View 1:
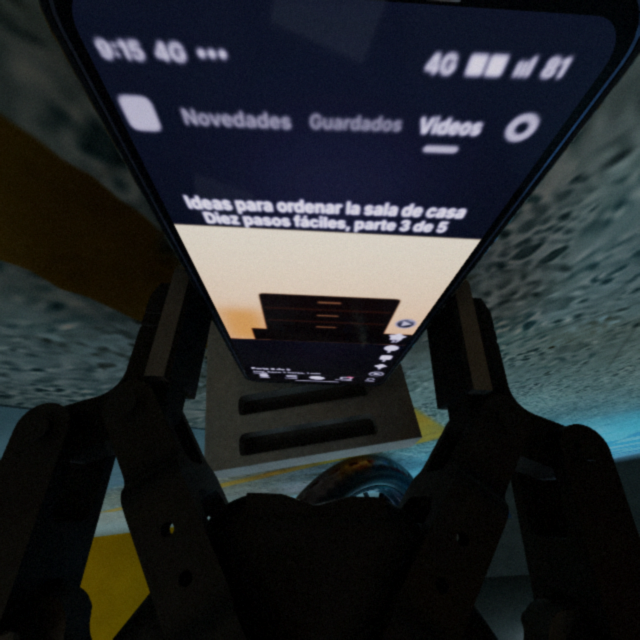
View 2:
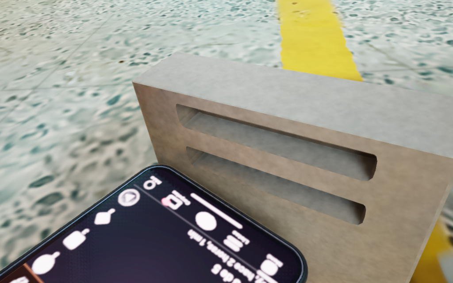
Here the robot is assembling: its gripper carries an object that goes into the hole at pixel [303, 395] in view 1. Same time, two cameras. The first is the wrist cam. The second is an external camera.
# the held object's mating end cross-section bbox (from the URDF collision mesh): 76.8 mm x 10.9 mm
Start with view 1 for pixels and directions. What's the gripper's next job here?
Swing the object's rear end 5° to the left and 5° further from the camera, pivoting on its leading end. Roll it 10° anticlockwise, as seen from its rear end. Move the object 9 mm to the left and 4 mm nearer to the camera. Then push it straight in.
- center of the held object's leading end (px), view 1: [314, 376]
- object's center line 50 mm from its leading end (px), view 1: [317, 341]
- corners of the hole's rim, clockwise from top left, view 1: [238, 396], [365, 375], [370, 394], [238, 415]
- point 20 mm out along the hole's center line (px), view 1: [299, 384]
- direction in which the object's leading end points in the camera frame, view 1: [-0.04, 0.45, 0.89]
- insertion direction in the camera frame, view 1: [0.05, 0.50, 0.86]
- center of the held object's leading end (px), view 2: [228, 208]
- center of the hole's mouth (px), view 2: [263, 182]
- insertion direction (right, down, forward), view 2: [0.53, -0.57, 0.63]
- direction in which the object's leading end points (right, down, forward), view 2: [0.60, -0.49, 0.63]
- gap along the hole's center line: 15 mm
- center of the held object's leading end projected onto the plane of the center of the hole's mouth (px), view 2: [246, 184]
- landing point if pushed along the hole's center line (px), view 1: [316, 384]

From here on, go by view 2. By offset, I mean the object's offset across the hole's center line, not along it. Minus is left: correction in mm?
5 mm

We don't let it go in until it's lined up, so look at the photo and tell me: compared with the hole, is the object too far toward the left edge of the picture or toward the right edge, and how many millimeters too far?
Toward the left edge, 5 mm
